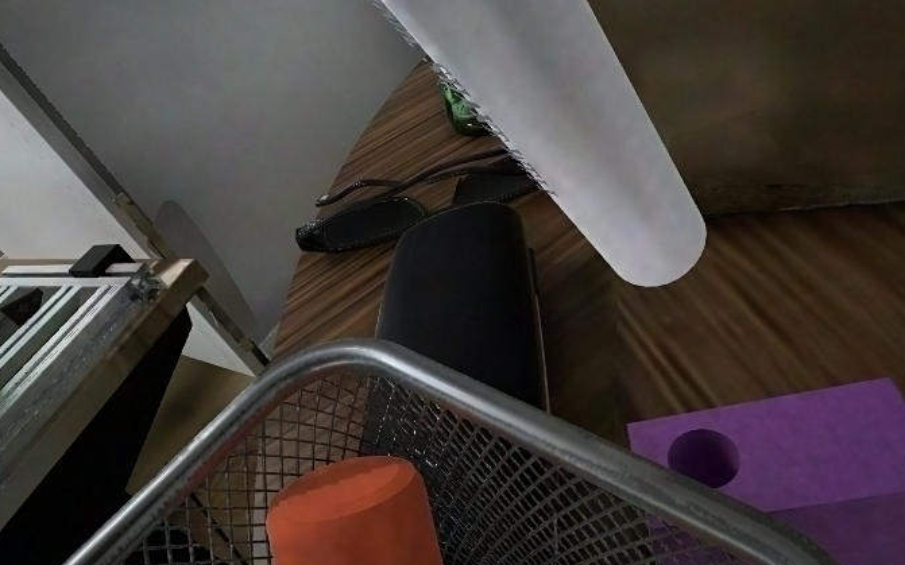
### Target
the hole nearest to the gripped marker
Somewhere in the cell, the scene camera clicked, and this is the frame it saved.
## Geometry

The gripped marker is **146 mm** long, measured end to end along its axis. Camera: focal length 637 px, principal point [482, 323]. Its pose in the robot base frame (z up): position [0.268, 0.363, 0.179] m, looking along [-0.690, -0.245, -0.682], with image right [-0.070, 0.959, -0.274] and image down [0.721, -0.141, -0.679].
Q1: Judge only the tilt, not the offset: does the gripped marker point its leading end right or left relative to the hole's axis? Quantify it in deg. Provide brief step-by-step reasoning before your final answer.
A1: Leading end at [659, 246]
30 mm back along its center line: [564, 109]
If it were straight, that would be at [635, 38]
The difference has a component of 74.5 px left
At about 9.49 px/mm, that's 74.5 / 9.49 = 7.9 mm
Its top leans asin(7.9 / 30) = 15° that way, so its leading end points right
=> right, 15°

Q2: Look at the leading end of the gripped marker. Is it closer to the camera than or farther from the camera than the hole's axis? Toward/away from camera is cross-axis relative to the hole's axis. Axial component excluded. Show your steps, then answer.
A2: Leading end at [659, 246], hole at [702, 459]
Gap along the axis ≈ 65.5 mm
Pushed straight in, it lands at [685, 481]
Its miss has a component of 22.5 px closer to the camera
Scale that way ≈ 4.15 px/mm
Offset = 22.5 / 4.15 = 5.4 mm
=> closer

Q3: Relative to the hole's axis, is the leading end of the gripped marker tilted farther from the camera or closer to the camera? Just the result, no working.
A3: farther

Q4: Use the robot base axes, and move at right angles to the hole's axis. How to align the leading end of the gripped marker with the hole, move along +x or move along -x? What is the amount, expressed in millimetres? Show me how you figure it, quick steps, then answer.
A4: Move right ≈ 3.9 mm, along [0.07, 1.00, 0.00]
Move farther from the camera ≈ 5.4 mm, along [-1.00, 0.07, 0.00]
x: 3.9 × 0.07 + 5.4 × -1.0 = -5.1 mm
=> -x, 5.1 mm

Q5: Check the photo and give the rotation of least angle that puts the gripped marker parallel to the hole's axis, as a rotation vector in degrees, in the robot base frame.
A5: [-17, -15, 0]

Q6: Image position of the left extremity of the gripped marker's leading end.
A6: [613, 258]

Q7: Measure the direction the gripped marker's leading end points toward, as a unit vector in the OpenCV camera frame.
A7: [0.54, 0.40, 0.74]
